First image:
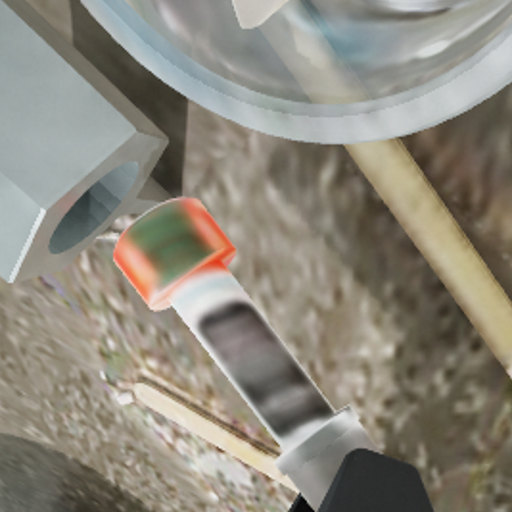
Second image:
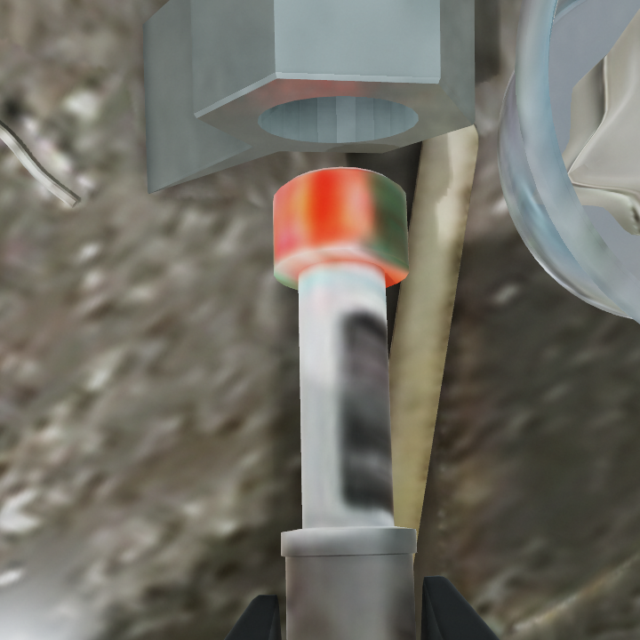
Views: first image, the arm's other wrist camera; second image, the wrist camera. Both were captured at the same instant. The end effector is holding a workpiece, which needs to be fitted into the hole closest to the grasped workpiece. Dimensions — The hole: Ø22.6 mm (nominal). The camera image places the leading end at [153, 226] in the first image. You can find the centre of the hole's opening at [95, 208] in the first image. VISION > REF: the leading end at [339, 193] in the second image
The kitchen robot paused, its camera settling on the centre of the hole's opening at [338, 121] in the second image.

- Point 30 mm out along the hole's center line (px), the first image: [220, 321]
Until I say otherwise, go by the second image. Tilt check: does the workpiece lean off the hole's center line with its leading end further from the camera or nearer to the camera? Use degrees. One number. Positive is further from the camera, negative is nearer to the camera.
14
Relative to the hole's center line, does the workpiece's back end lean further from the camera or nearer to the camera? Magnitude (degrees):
14 deg nearer
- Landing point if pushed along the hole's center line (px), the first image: [117, 192]
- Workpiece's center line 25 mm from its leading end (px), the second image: [343, 355]
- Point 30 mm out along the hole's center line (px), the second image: [341, 333]
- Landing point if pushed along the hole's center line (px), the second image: [338, 133]
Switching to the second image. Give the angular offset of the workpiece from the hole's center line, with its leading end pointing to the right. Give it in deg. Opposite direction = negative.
-1
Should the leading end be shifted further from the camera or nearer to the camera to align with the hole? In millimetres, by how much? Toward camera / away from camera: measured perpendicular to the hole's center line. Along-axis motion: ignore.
6 mm nearer
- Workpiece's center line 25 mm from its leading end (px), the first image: [233, 330]
